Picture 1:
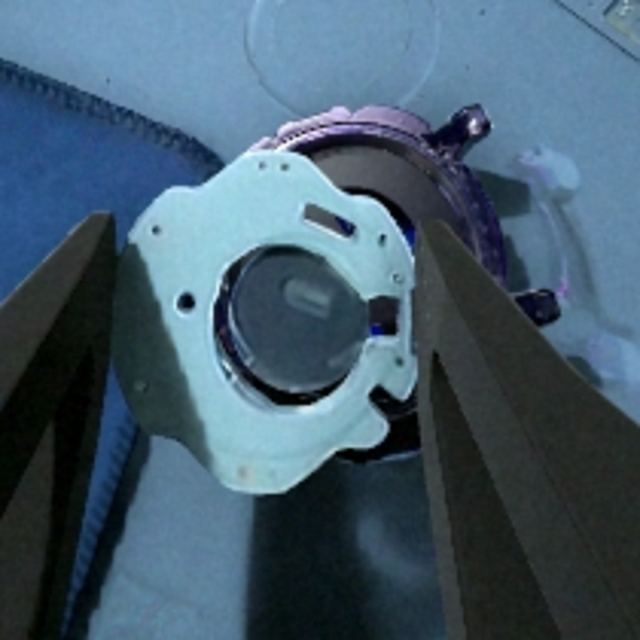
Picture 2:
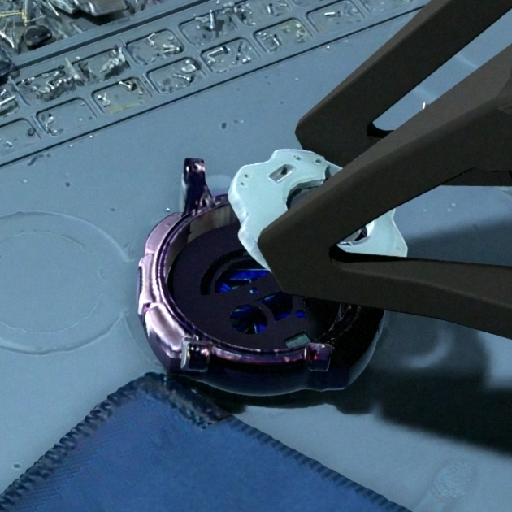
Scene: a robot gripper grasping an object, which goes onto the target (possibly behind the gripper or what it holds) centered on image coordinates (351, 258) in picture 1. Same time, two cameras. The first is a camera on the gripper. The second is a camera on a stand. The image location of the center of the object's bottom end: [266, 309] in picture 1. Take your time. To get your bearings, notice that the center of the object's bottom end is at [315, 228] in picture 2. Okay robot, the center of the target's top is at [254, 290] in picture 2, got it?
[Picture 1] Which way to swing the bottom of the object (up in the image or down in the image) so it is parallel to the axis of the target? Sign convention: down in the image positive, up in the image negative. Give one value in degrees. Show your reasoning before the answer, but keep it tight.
Bottom at [266, 309]
10 mm back along its center line: [262, 322]
If it were straight, that would be at [248, 298]
The difference has a component of 23.1 px down in the image
At about 9.32 px/mm, that's 23.1 / 9.32 = 2.5 mm
Its upper end leans asin(2.5 / 10) = 14° that way, so its bottom points up in the image
Answer: 14
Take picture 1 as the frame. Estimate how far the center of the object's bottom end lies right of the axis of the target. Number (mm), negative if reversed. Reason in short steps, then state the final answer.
Bottom at [266, 309], target at [351, 258]
Gap along the axis ≈ 33.2 mm
Pushed straight on, it lands at [308, 334]
Its miss has a component of 44.9 px left
Scale that way ≈ 6.03 px/mm
Offset = 44.9 / 6.03 = 7.4 mm
Answer: -7.4
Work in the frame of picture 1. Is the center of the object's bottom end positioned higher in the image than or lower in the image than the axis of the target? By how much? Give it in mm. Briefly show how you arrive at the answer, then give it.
Bottom at [266, 309], target at [351, 258]
Gap along the axis ≈ 33.2 mm
Pushed straight on, it lands at [308, 334]
Its miss has a component of 75.2 px down in the image
Scale that way ≈ 6.6 px/mm
Offset = 75.2 / 6.6 = 11.4 mm
Answer: 11.4 mm lower
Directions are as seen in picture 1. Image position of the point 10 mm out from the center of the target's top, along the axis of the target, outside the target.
[343, 247]
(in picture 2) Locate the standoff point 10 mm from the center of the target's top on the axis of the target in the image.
[258, 260]
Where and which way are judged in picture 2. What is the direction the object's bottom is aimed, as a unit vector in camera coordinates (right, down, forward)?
[-0.36, 0.65, 0.67]
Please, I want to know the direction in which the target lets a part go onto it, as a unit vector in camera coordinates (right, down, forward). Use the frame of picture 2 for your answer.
[-0.09, 0.61, 0.79]
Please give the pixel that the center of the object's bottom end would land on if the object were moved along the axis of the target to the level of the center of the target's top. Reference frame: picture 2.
[298, 327]
